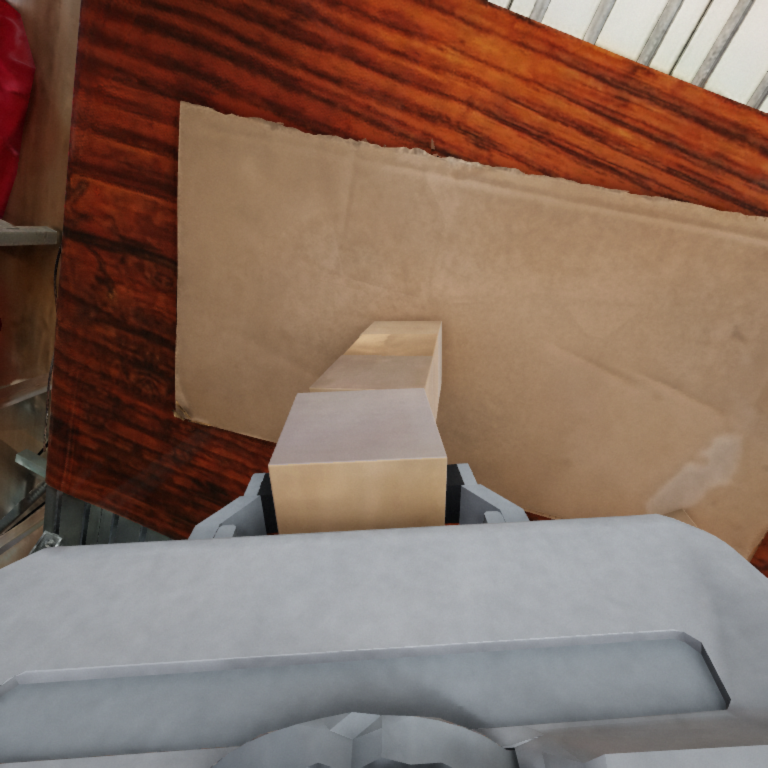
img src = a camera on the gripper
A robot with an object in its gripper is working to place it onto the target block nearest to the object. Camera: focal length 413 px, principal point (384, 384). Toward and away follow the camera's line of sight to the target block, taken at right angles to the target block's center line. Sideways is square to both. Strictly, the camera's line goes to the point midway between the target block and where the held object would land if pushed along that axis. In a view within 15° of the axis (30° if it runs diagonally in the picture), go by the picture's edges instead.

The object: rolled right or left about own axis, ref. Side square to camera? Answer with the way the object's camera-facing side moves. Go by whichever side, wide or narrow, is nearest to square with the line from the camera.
left

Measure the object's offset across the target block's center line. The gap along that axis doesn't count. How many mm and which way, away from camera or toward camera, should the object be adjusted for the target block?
3.3 mm away from the camera.

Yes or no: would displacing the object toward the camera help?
No

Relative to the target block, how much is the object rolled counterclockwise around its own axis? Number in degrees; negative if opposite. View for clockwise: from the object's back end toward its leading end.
-1

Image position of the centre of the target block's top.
(368, 445)

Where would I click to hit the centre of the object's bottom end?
(363, 447)

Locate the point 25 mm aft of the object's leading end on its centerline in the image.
(362, 477)

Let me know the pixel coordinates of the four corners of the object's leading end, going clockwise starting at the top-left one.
(296, 392), (424, 387), (422, 496), (309, 501)

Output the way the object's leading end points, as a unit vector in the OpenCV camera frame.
[-0.03, -0.38, 0.93]

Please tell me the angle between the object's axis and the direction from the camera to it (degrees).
31

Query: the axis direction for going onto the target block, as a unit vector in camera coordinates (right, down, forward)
[0.18, -0.34, 0.92]

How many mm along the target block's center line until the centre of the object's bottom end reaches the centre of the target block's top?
9.2 mm

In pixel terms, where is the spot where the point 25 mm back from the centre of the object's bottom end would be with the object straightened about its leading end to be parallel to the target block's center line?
(350, 475)

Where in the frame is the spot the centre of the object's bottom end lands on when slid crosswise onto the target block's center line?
(364, 454)

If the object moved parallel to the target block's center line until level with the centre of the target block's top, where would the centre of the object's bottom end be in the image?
(367, 438)

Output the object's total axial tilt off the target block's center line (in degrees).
12
